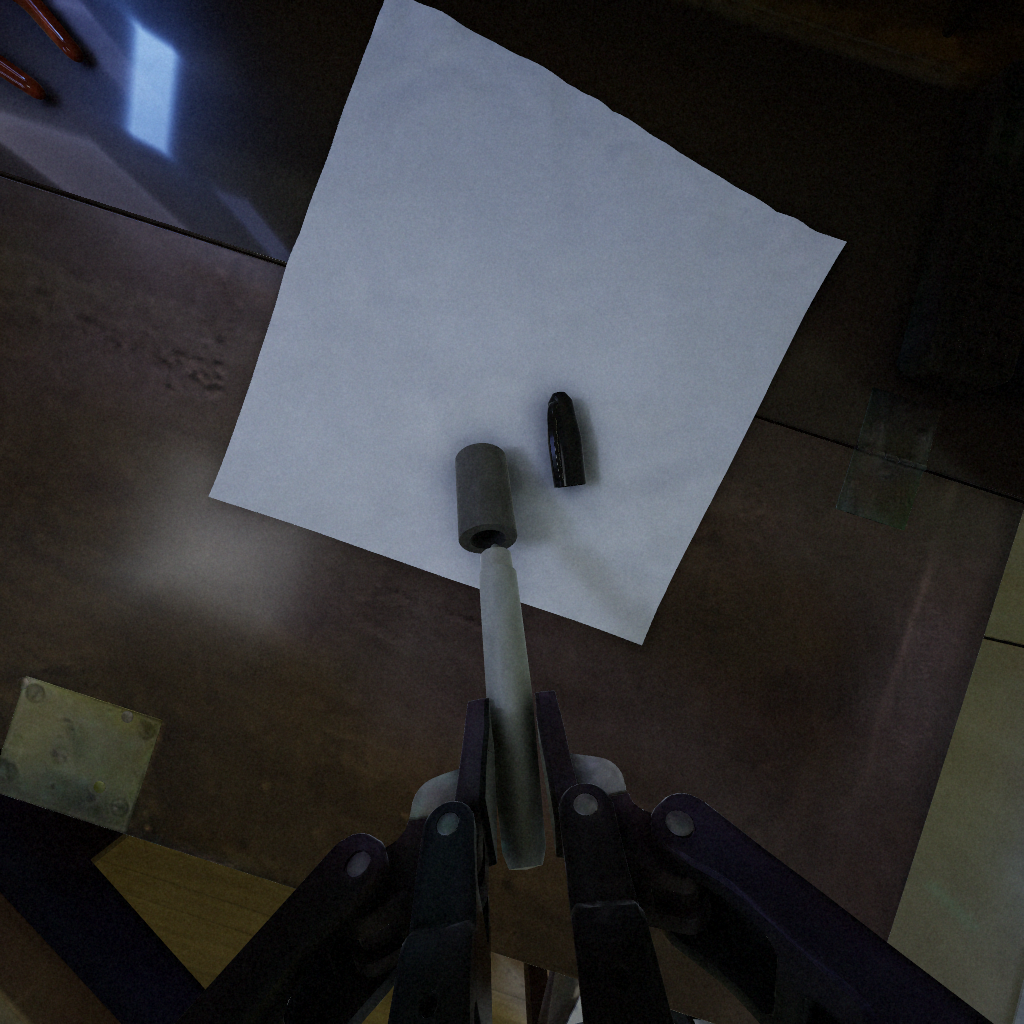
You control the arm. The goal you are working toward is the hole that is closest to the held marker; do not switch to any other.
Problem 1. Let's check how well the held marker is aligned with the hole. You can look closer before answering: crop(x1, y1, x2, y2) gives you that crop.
crop(400, 510, 600, 710)
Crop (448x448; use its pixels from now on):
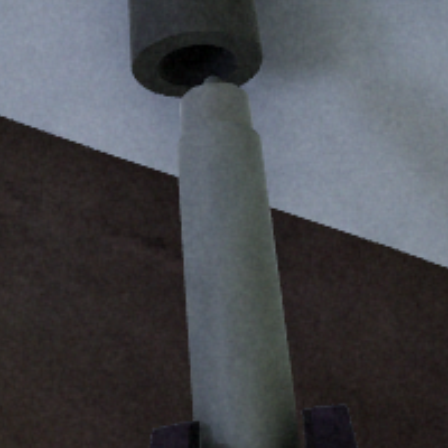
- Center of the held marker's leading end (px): (212, 77)
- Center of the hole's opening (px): (197, 66)
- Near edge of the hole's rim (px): (195, 45)
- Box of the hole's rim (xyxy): [157, 44, 237, 86]
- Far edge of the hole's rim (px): (199, 86)
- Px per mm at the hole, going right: 4.9
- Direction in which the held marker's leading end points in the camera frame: [-0.10, -0.74, 0.67]
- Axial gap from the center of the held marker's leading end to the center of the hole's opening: 4.8 mm
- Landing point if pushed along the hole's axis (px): (210, 57)
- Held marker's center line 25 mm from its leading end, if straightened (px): (224, 195)
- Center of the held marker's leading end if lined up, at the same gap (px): (199, 86)
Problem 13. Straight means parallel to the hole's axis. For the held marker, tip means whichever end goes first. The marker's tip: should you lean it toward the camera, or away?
toward
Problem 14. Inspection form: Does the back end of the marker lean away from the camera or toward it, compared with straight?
The back end leans 7.8° toward the camera.
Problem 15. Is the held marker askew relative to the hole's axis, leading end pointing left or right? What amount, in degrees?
0.6° right
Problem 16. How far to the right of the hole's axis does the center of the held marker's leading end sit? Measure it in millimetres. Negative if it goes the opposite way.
2.8
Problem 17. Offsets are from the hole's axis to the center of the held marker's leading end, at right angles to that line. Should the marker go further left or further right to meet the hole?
left
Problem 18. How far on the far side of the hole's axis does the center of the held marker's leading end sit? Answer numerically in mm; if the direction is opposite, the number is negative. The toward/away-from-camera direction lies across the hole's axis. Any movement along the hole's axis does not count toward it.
-3.2
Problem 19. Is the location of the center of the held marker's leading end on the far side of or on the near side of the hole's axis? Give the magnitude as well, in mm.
3.2 mm to the near side
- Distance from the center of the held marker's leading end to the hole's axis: 4.2 mm
